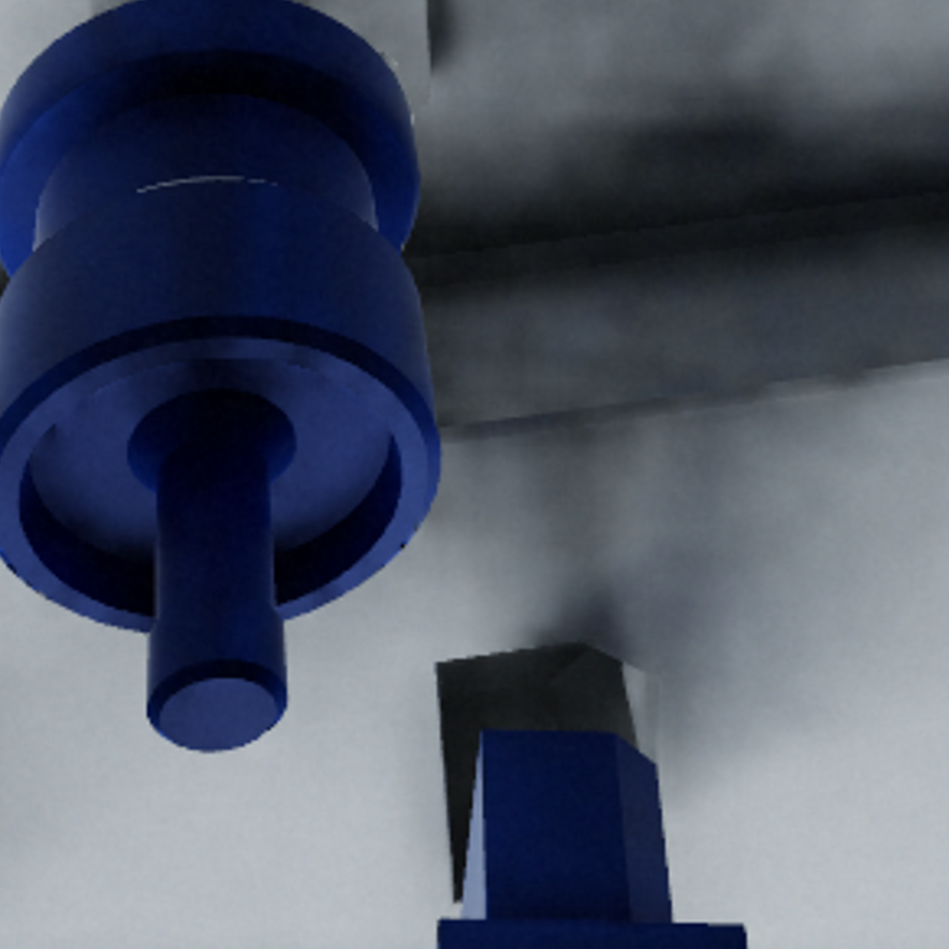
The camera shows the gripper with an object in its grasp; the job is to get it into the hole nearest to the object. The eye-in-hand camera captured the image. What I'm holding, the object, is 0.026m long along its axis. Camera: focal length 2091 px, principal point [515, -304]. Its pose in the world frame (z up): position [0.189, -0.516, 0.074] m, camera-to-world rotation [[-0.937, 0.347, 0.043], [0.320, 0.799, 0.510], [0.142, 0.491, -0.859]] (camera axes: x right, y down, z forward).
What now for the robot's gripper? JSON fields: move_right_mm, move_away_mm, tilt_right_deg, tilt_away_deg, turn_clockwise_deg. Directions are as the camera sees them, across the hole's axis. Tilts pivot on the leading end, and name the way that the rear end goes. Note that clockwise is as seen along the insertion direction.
{"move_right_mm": 0.1, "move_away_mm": -0.6, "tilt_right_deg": 6, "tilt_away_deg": 5, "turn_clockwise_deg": 0}
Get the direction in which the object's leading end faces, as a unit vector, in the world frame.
[-0.08, 0.10, -0.99]
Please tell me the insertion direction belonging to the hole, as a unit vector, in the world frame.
[0.00, 0.00, -1.00]
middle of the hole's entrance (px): [543, 772]
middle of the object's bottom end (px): [554, 855]
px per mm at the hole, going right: 21.2
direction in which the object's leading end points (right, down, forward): [-0.03, -0.43, 0.90]
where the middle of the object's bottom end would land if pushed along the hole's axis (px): [542, 780]
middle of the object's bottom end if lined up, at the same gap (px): [555, 847]
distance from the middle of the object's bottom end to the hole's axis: 1 mm
